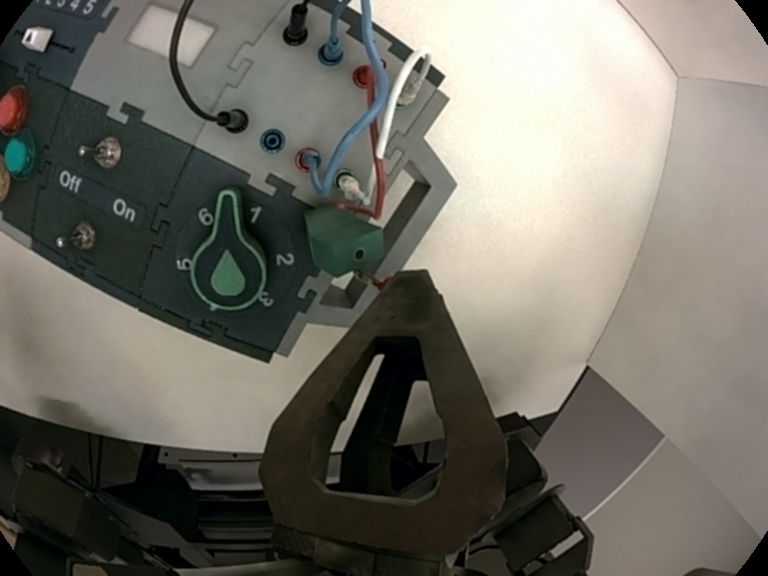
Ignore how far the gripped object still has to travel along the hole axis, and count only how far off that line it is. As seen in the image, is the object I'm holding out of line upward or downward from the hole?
downward

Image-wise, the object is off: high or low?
Low

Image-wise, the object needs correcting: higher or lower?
Higher

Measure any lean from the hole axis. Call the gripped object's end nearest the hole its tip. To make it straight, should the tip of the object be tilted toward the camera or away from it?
The tip should be tilted 3° away from the camera.
